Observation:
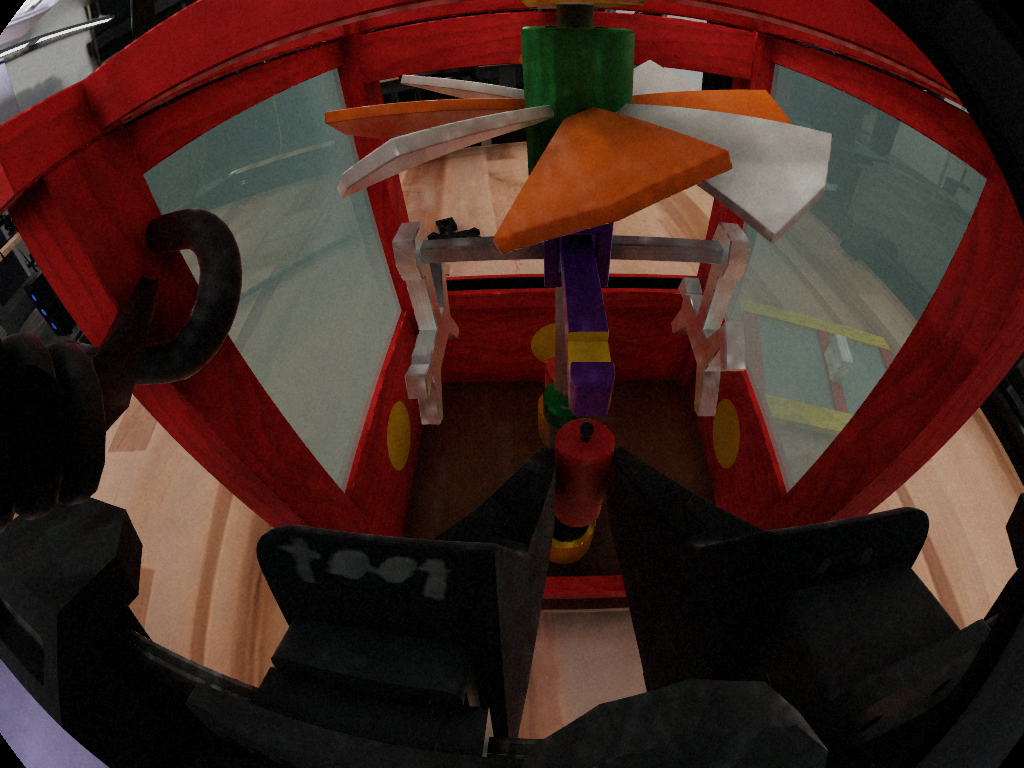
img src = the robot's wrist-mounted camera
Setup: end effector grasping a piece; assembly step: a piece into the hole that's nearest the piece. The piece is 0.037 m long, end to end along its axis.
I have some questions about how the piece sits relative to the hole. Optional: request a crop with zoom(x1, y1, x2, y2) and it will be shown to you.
zoom(490, 430, 720, 660)
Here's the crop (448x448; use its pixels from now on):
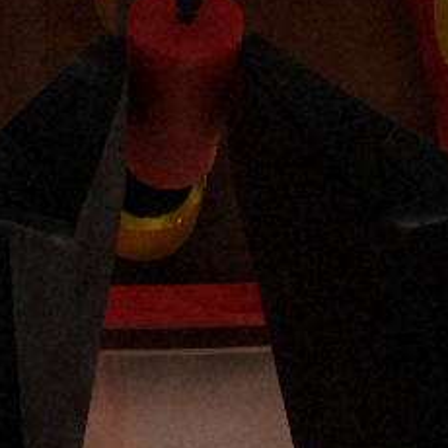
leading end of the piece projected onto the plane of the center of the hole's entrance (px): (162, 190)
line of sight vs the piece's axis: 30°
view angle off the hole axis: 23°
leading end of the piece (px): (168, 150)
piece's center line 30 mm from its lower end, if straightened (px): (183, 48)
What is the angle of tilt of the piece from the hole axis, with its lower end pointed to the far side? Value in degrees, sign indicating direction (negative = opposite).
-6
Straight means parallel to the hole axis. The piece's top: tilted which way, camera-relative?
Away from the camera.
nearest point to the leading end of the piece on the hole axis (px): (152, 133)
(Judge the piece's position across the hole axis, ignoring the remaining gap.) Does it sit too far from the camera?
No.
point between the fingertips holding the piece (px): (174, 73)
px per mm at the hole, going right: 5.9
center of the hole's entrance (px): (147, 174)
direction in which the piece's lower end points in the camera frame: [0.05, 0.72, 0.69]
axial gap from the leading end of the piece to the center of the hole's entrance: 1.68 cm
